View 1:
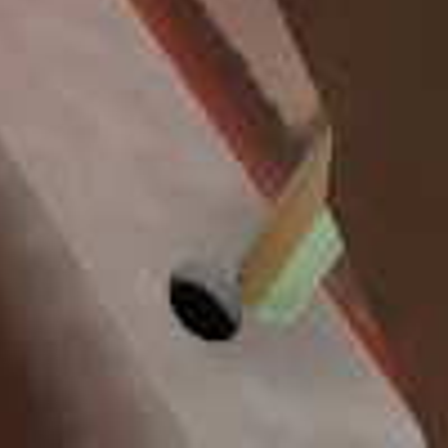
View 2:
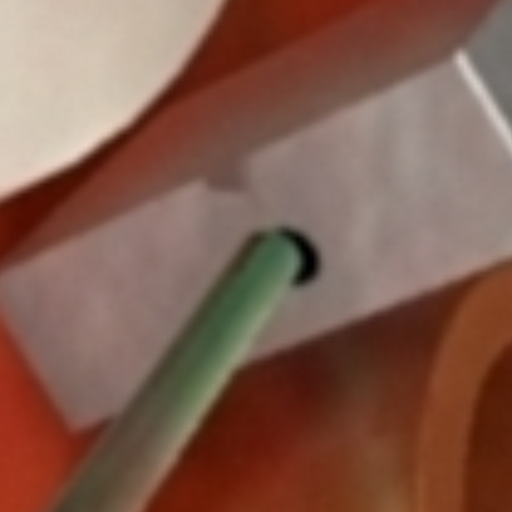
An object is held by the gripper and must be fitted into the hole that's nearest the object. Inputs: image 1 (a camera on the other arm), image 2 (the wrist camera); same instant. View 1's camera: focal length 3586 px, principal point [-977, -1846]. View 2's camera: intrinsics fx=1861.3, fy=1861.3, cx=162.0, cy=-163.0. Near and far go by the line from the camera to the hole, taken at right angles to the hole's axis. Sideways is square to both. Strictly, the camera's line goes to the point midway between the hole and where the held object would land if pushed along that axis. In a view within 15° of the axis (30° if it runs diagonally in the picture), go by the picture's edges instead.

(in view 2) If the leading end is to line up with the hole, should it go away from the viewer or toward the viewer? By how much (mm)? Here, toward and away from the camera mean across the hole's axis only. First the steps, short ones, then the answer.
View 2: leading end at [270, 254], hole at [290, 257]
View 1: leading end at [267, 288], hole at [205, 302]
Let g be the gap along the axis, d the offset away from view 2's camera, and s the offset to the right in view 2
s ≈ -1.9 mm
In view 2 it looks 1.1 mm out along the axis: 0.6 g + 0.8 d + 0.01 s = 1.1
In view 1 it looks 3.9 mm across the axis (right is positive): -1.0 d + 0.06 s = 3.9
Solving: g = 7.2 mm, d = -4.0 mm
So: Away, 4.0 mm

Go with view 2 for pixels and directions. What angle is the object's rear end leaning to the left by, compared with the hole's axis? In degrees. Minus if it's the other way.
-3
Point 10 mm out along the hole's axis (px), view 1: [231, 263]
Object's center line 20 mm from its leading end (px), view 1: [316, 214]
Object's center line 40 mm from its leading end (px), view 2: [118, 477]
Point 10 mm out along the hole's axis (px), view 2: [256, 299]
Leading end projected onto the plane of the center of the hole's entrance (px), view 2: [294, 224]
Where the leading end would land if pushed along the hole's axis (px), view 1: [247, 316]
